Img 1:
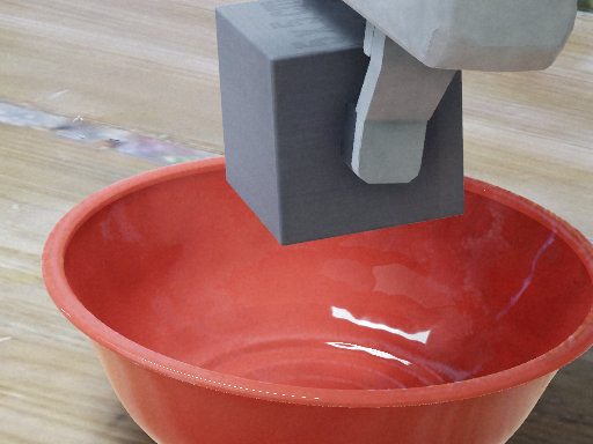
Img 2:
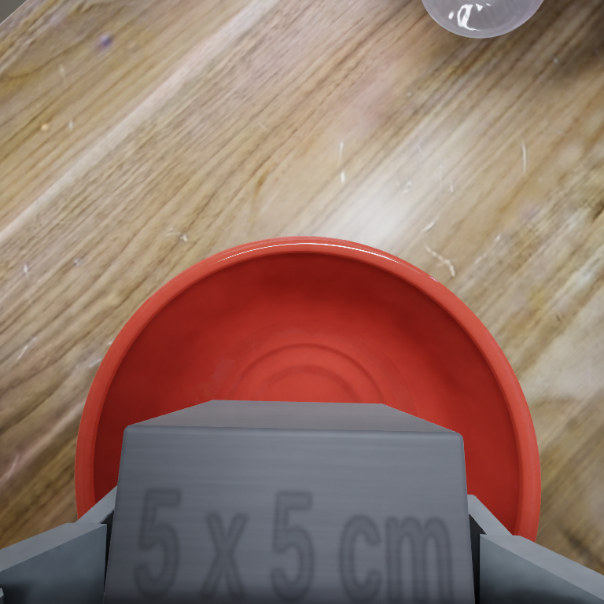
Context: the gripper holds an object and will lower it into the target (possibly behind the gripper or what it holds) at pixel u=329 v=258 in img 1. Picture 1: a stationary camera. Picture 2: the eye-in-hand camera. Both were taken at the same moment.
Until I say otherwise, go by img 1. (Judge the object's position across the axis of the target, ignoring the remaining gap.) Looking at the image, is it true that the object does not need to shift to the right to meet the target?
Yes
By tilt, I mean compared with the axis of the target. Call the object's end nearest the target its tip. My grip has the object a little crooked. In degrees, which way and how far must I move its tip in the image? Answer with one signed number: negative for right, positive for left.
6°
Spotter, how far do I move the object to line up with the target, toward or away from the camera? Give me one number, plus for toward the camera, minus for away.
+1.9 mm
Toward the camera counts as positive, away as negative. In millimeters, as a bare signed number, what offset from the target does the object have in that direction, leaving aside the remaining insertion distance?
-1.9
